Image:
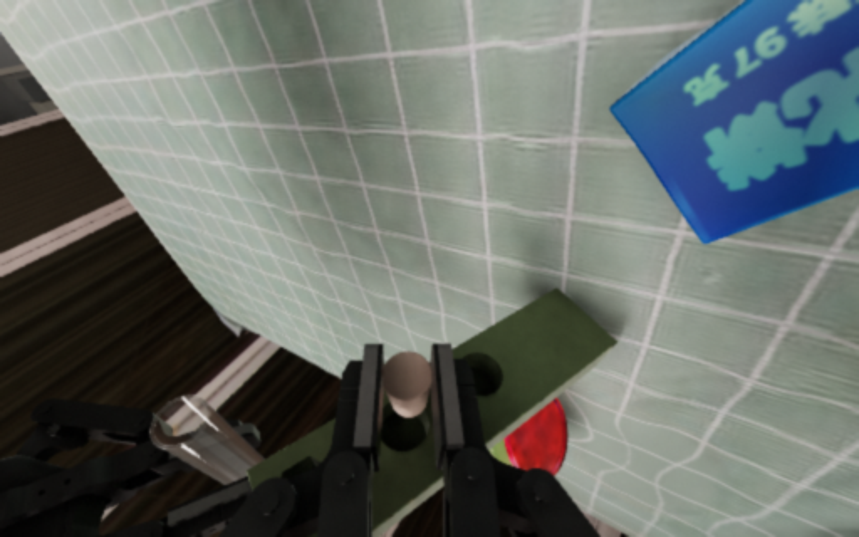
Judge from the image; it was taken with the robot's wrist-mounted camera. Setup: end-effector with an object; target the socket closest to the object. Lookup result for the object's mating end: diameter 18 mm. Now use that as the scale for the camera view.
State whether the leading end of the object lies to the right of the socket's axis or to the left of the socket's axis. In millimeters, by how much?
right, 2 mm
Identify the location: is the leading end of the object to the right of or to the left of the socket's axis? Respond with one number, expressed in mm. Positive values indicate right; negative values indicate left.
+2
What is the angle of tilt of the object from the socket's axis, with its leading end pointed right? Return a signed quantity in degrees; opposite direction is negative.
+4
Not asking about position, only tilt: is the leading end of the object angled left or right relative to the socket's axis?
right
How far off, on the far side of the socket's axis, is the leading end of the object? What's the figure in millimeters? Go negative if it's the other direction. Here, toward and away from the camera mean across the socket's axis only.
+9
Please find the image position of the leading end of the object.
[409, 399]
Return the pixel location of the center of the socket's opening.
[403, 423]
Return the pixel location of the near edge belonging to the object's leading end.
[407, 418]
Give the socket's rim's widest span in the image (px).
54 px
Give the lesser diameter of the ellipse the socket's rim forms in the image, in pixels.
52 px
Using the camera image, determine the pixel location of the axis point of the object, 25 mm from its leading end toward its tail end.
[407, 376]
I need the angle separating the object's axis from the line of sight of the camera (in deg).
19°
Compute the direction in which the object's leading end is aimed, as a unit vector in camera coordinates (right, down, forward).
[-0.01, 0.63, 0.77]
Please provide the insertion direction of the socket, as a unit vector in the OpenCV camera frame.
[-0.08, 0.67, 0.74]
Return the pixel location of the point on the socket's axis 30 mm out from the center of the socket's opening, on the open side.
[405, 395]
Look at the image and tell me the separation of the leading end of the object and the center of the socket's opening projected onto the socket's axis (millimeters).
6 mm
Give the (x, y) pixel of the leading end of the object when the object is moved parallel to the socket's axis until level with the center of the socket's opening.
[408, 404]
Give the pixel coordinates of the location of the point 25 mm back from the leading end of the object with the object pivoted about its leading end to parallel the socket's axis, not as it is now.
[411, 373]
